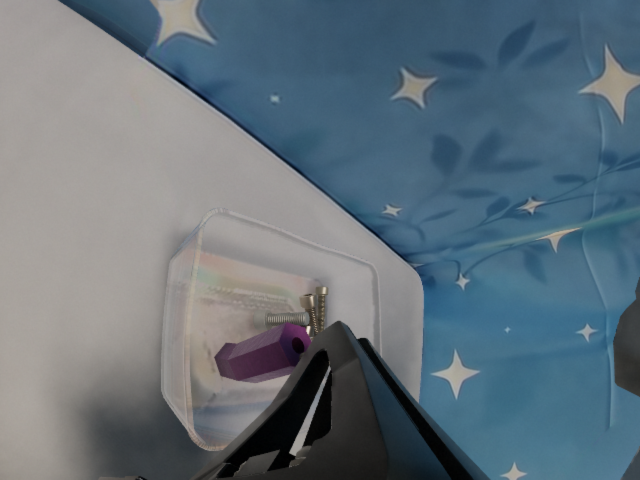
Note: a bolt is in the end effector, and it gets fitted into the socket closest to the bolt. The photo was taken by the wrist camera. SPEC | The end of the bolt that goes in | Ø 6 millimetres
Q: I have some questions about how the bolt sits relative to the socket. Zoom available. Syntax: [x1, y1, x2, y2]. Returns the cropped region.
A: [250, 320, 350, 420]
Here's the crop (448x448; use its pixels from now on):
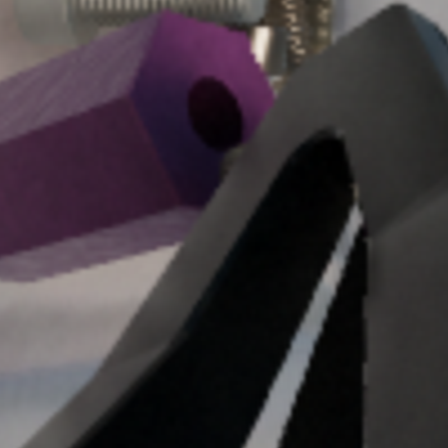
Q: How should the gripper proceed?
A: Tilt the bolt's back end 10.4 degrees further from the camera, pivoting on its leading end. Move the bolt 6.8 mm toward the top of the picture and 3.0 mm further from the camera. Then slide it straight in.
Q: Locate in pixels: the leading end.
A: (239, 176)
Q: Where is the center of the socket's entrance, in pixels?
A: (216, 114)
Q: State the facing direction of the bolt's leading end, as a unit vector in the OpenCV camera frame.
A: [-0.65, 0.46, 0.61]
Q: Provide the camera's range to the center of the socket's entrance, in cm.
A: 13.6 cm
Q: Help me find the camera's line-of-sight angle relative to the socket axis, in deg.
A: 49.5 degrees
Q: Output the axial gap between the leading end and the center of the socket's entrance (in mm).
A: 2.6 mm
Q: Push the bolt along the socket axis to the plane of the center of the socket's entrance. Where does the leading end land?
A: (220, 182)
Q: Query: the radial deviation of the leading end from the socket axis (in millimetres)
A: 7.4 mm
